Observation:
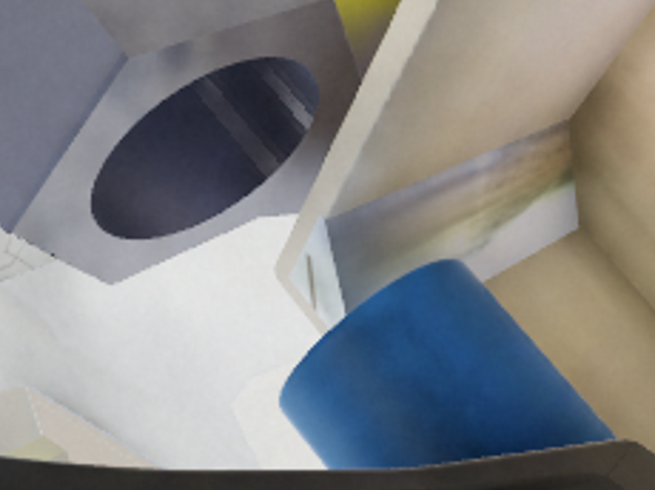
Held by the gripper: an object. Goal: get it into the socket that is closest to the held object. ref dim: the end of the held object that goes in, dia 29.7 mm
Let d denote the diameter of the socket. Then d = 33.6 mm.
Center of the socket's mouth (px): [212, 153]
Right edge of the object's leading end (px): [461, 259]
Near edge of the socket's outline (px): [165, 97]
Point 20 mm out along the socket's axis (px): [305, 267]
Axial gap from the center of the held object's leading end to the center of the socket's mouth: 31.7 mm
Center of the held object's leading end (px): [371, 332]
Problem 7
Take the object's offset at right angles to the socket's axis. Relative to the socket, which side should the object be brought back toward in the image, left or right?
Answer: Left
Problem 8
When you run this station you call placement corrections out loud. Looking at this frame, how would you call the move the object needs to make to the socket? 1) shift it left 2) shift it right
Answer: 1
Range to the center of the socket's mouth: 12.7 cm
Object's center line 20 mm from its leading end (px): [471, 452]
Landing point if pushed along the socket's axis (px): [223, 151]
